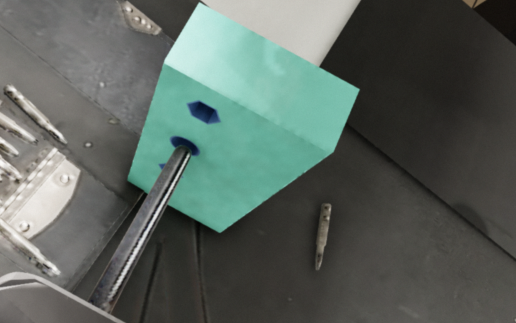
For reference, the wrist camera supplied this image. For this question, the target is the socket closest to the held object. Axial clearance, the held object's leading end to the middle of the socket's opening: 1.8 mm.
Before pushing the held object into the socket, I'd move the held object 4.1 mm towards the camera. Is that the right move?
Not yet. That move goes the wrong way. Swing the held object's back end 4 deg towards the camera, pivoting on its leading end. Move the held object 4.1 mm away from the camera. Then push it straight in.
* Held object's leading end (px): (186, 146)
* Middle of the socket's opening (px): (184, 146)
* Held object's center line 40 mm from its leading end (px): (120, 266)
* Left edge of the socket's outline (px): (171, 139)
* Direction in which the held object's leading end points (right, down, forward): [0.47, -0.85, 0.25]
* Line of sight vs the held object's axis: 68 deg
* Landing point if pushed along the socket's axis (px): (189, 141)
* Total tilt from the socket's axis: 4 deg
